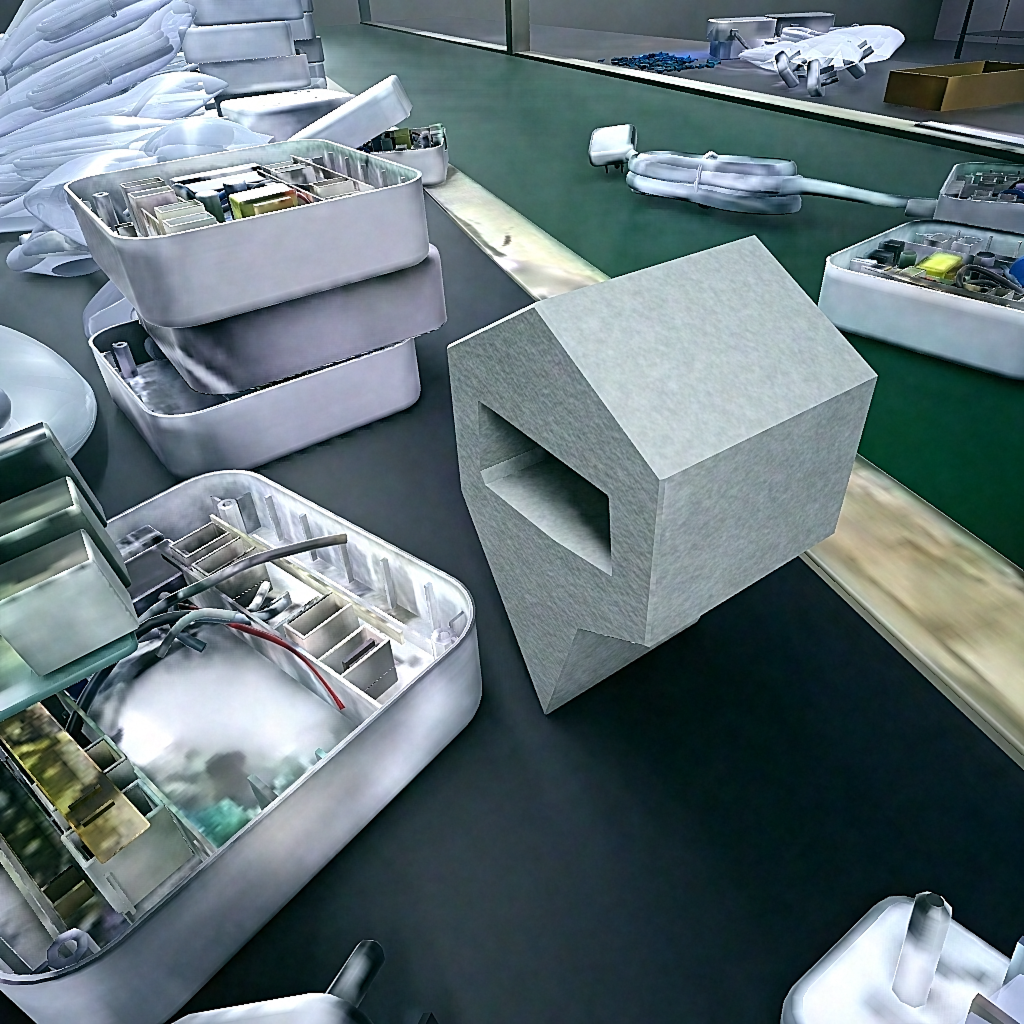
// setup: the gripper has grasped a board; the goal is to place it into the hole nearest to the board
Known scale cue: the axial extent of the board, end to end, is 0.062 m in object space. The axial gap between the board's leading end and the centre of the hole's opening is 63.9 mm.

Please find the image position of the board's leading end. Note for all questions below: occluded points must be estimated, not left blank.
(98, 525)
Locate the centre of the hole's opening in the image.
(538, 486)
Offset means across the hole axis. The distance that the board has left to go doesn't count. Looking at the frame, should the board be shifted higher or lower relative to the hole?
Lower
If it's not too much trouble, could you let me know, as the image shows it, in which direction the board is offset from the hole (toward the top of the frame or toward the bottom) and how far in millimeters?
Toward the top of the frame, 17.8 mm
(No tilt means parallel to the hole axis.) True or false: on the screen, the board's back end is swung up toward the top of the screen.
False
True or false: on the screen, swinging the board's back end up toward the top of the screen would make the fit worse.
False
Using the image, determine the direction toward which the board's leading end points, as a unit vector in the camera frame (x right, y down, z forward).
[0.83, -0.45, 0.34]
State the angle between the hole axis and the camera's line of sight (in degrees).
61
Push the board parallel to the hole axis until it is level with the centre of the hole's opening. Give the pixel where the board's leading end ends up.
(537, 368)
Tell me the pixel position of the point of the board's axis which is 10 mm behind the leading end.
(8, 565)
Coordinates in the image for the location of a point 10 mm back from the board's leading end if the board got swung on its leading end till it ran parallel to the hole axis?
(2, 559)
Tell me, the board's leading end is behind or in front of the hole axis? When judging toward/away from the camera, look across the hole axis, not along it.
in front
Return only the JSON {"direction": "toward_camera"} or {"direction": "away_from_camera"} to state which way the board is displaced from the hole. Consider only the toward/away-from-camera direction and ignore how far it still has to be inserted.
{"direction": "toward_camera"}
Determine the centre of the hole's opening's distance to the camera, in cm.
12.8 cm
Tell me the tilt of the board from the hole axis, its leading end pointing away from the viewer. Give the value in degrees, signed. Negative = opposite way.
-6
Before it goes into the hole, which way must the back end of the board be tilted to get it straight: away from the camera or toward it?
The back end must be tilted 6° toward the camera.
